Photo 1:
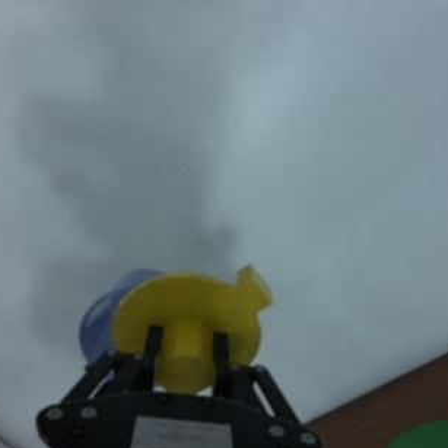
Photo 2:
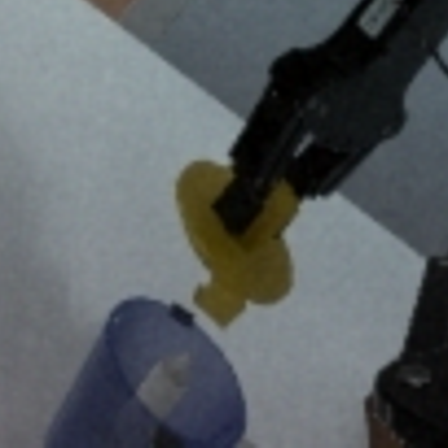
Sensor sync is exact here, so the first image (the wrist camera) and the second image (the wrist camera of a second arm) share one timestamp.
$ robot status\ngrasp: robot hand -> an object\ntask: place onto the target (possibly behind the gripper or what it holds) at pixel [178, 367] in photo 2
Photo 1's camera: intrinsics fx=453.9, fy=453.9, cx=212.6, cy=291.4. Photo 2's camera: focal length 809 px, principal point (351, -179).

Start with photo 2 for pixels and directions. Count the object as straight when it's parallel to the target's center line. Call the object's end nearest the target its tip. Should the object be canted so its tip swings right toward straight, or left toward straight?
Right
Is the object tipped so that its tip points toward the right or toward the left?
Its tip points toward the left.
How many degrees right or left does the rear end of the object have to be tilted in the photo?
9° left.
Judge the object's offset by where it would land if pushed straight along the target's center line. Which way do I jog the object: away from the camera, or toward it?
toward
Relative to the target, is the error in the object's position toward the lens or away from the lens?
Away from the lens
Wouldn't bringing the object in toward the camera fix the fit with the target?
Yes
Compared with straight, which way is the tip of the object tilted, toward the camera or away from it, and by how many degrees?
Away from the camera, 5°
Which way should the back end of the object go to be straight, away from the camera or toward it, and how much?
Away from the camera, 5 degrees.
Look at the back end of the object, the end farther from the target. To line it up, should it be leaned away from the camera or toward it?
Away
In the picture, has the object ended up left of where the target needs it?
Yes
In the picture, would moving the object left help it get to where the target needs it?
No
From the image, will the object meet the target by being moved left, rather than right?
No
